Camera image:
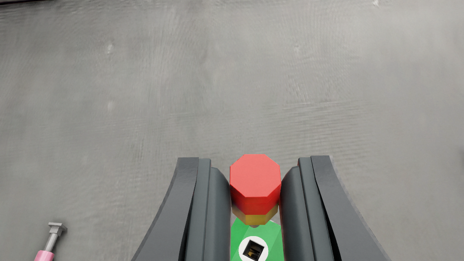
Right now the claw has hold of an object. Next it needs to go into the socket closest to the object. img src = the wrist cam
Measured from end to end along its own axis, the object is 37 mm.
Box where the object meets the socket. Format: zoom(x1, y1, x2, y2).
zoom(210, 151, 320, 261)
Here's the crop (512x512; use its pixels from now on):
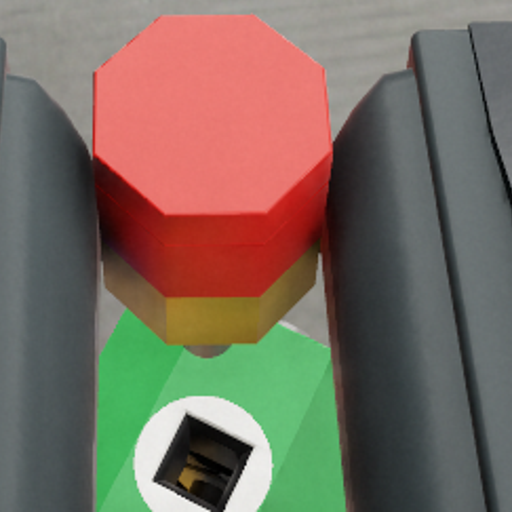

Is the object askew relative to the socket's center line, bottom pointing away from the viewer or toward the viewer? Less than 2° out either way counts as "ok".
ok

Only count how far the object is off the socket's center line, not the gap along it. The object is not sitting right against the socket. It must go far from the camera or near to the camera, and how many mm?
Near to the camera, by 3.5 mm.

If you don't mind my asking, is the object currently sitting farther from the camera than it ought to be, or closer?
farther

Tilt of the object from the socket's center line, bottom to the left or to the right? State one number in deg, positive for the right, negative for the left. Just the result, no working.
-1

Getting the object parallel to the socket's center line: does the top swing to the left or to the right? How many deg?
1° left
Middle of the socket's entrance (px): (203, 463)
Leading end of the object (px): (206, 339)
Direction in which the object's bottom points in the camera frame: [0.04, 0.63, 0.77]
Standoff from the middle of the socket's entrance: 20.3 mm
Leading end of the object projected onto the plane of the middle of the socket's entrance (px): (207, 426)
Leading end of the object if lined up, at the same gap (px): (201, 379)
